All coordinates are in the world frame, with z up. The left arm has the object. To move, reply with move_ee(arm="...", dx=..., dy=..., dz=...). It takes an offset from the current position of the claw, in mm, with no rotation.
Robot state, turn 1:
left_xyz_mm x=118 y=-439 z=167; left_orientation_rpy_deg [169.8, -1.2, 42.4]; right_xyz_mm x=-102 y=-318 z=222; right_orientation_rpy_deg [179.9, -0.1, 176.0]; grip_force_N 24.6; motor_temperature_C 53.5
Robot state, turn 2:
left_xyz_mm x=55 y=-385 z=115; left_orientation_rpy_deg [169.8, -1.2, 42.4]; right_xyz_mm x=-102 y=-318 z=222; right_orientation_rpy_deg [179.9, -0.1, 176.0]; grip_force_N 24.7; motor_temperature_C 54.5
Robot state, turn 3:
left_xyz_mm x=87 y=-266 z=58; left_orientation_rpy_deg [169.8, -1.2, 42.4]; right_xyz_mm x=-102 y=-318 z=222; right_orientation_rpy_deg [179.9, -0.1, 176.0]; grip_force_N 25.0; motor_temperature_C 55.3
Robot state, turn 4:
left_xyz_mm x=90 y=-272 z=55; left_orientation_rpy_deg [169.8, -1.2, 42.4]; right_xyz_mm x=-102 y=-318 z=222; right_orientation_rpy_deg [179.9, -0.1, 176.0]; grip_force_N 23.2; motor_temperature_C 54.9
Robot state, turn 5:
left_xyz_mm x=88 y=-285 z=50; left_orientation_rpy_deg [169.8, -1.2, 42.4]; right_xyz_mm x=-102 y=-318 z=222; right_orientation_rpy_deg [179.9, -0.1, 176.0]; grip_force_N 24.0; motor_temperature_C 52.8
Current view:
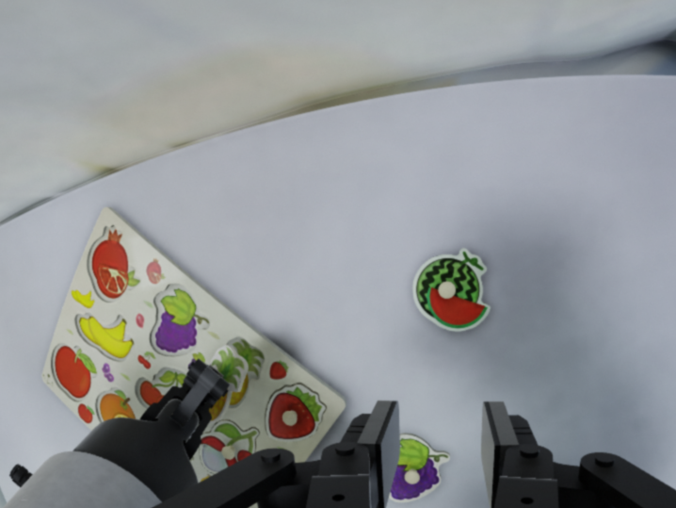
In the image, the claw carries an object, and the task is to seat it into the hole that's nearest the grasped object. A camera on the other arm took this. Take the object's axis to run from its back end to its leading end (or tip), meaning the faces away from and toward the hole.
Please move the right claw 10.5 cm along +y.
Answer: move_ee(arm="right", dx=0, dy=105, dz=0)
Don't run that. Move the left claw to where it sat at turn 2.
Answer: move_ee(arm="left", dx=-33, dy=-100, dz=65)
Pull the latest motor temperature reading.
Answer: 52.8 C
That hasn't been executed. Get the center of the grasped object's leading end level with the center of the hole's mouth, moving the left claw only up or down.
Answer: move_ee(arm="left", dx=0, dy=0, dz=-29)
